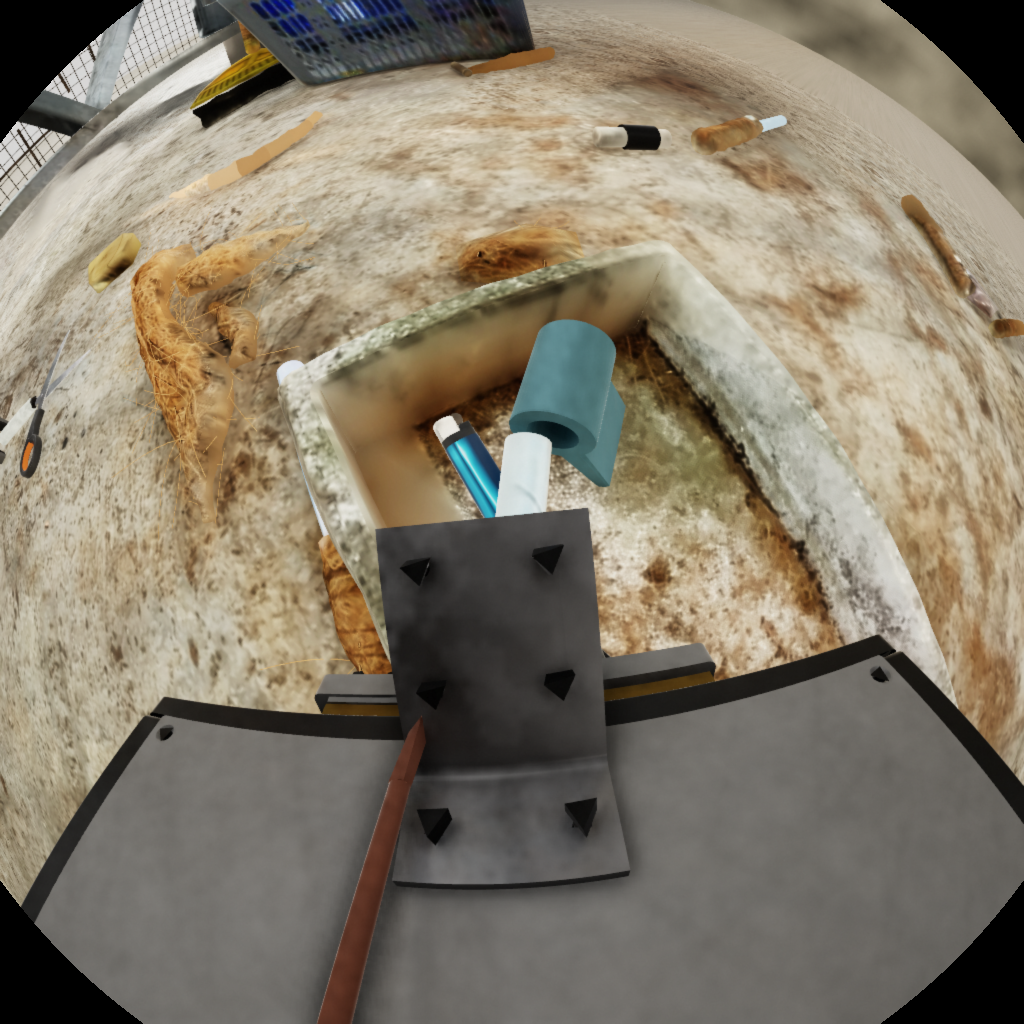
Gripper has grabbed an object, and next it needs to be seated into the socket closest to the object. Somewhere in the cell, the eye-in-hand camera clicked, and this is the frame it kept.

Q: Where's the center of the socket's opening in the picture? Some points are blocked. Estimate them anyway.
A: (552,435)

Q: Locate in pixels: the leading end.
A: (528,442)

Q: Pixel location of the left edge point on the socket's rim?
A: (525,427)

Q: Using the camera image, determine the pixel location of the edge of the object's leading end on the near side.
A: (530,432)

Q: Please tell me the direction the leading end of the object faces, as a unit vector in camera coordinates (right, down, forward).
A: [0.11, -0.96, 0.26]

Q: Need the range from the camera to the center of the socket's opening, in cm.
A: 17.4 cm

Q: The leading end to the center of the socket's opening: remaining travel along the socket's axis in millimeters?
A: 4.0 mm

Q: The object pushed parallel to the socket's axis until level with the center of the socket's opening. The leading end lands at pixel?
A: (531,433)

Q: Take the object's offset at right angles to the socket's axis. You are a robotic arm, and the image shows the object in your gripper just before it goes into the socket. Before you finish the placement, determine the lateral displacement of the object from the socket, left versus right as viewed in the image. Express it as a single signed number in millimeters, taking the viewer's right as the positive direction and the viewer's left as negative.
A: -8.4 mm

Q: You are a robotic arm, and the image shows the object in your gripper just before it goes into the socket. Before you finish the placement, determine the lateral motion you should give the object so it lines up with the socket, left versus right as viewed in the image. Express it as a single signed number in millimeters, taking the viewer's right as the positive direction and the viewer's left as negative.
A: +8.4 mm

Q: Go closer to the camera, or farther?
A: Closer.

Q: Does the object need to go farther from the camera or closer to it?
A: Closer to the camera, by 3.8 mm.

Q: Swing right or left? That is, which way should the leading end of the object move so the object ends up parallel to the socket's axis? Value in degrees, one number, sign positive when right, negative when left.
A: 10

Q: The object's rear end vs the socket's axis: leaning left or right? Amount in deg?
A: right, 10 degrees
